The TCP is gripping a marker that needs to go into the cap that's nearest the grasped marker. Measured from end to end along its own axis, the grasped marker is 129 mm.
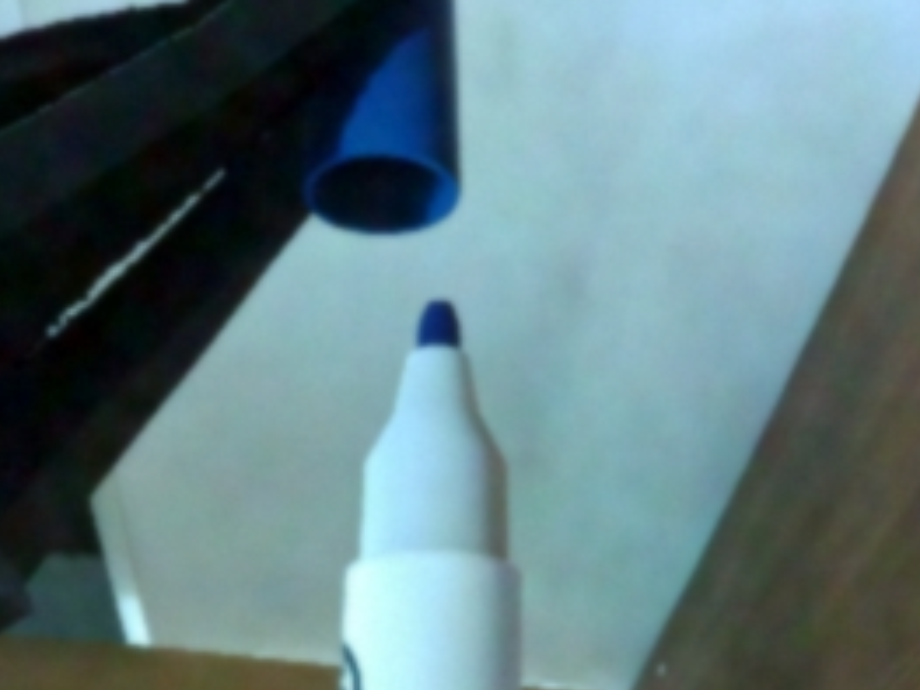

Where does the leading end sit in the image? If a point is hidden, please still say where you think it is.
(439, 300)

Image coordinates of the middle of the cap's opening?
(381, 194)

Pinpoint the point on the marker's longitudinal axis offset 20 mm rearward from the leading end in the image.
(435, 493)

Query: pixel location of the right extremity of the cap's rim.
(451, 196)

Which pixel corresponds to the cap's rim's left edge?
(311, 195)

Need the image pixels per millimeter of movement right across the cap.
10.4

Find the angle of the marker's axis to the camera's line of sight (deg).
60

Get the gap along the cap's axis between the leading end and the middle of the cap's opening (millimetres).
11

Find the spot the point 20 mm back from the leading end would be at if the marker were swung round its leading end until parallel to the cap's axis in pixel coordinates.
(438, 494)

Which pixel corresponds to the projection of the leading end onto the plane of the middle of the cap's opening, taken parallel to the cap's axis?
(439, 203)

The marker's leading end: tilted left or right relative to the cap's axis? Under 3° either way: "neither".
neither

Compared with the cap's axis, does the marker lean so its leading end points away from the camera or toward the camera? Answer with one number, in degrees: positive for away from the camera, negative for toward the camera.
1

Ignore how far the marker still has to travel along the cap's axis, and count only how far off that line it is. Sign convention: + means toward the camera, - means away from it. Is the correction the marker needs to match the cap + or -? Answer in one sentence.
The correction is +.

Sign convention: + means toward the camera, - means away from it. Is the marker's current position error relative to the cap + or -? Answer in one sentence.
The error is -.
